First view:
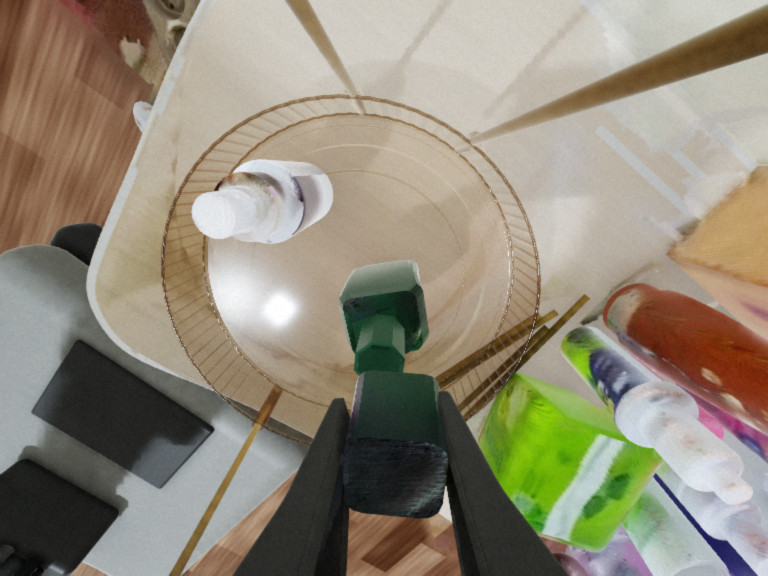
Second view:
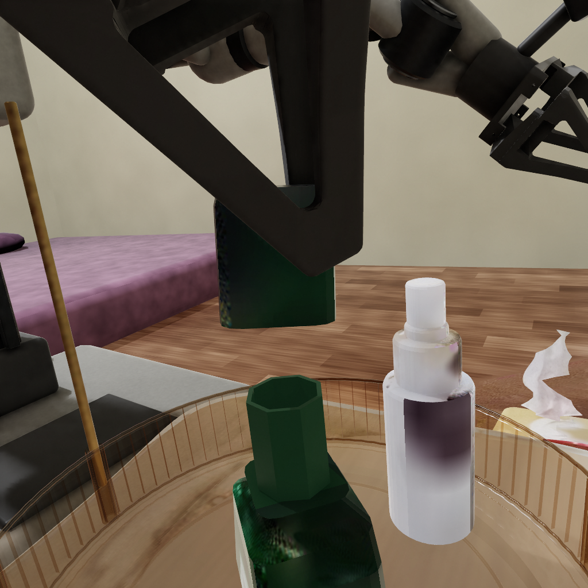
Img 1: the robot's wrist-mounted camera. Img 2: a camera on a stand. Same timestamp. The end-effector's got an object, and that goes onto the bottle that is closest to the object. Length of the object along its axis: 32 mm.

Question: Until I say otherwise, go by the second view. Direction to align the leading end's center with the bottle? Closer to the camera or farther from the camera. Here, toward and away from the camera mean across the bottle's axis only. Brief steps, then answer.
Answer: The second view: leading end at (277, 309), bottle at (284, 391)
The first view: leading end at (396, 407), bottle at (379, 364)
Let g be the gap along the axis, d the offset away from the second view's camera, and s the offset to the right in the second view
s ≈ 0.8 mm
In the second view it looks 21.6 mm out along the axis: 0.89 g + 0.45 d = 21.6
In the first view it looks 7.9 mm across the axis (right is positive): -1.0 d - 0.06 s = 7.9
Solving: g = 28.3 mm, d = -7.9 mm
Final answer: farther
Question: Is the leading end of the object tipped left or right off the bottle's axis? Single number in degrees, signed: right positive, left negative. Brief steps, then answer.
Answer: Leading end at (277, 309)
10 mm back along its center line: (276, 272)
If it were straight, that would be at (273, 273)
The difference has a component of 2.6 px right
At about 3.83 px/mm, that's 2.6 / 3.83 = 0.7 mm
Its tail end leans asin(0.7 / 10) = 4° that way, so its leading end points left
Final answer: -4
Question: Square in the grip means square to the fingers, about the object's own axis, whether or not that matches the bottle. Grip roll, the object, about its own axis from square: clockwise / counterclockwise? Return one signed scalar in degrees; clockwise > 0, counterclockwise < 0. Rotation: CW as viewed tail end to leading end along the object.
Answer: 9
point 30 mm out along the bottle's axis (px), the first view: (374, 410)
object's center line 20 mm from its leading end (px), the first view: (395, 447)
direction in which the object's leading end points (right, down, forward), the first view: [0.05, -0.27, 0.96]
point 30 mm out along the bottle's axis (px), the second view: (273, 295)
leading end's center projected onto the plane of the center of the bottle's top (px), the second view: (288, 404)
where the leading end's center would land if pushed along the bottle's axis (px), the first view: (396, 364)
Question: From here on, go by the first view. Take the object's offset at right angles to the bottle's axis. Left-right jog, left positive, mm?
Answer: 7.9 mm
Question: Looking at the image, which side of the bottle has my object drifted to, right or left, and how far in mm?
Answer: Right, 7.9 mm
